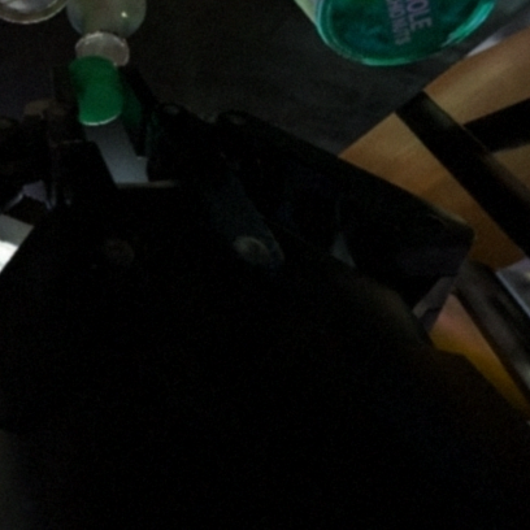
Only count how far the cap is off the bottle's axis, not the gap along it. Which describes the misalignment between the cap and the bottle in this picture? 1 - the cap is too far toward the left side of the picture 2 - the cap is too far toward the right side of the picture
1
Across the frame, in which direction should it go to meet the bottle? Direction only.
right
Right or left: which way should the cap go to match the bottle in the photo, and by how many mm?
Right, 4.5 mm
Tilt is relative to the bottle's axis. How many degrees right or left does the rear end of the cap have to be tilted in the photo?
12° left.
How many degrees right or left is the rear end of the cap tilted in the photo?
12° right.
